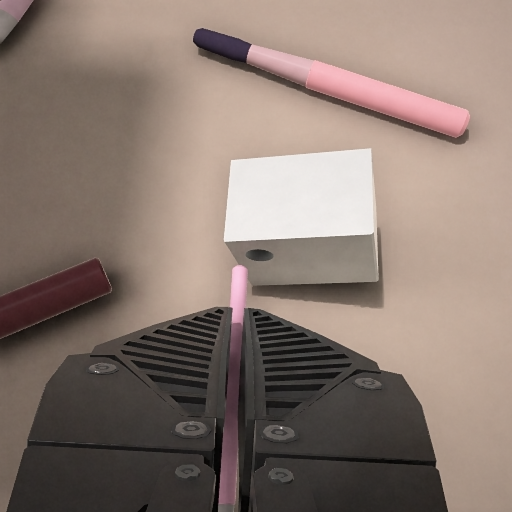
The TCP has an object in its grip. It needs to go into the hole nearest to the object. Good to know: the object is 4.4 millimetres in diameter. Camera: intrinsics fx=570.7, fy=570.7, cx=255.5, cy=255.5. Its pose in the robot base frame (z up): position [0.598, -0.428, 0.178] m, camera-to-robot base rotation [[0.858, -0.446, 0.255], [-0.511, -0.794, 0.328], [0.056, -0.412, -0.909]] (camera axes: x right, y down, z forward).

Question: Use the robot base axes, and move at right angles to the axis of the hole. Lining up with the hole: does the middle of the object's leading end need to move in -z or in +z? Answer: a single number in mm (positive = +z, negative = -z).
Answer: -2
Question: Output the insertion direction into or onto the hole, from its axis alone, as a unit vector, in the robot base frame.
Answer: [0.56, 0.83, 0.00]
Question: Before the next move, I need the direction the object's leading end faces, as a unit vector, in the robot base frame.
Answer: [0.55, 0.84, -0.01]
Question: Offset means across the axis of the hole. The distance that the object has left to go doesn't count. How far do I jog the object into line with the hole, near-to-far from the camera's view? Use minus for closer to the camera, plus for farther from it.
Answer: +2 mm
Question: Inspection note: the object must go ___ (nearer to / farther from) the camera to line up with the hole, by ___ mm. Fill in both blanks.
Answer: Farther from, 2 mm
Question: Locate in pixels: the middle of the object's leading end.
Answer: (240, 267)
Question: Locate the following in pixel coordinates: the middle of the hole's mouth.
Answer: (259, 255)
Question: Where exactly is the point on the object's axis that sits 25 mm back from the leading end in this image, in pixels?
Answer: (235, 352)
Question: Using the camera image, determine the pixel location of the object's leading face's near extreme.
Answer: (240, 264)
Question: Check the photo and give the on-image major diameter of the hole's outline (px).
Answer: 28
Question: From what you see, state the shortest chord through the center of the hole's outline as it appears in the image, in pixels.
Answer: 12
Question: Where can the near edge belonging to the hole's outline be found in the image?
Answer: (260, 249)
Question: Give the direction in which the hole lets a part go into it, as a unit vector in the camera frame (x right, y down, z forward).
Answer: [0.06, -0.91, 0.41]
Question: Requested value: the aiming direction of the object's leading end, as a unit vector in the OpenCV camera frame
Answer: [0.04, -0.91, 0.42]
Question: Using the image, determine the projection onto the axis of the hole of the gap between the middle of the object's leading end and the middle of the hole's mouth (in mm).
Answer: 5
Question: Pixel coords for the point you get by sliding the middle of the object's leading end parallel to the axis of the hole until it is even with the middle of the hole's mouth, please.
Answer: (241, 250)
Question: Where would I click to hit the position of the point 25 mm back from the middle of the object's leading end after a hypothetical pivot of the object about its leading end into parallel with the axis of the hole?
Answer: (233, 352)
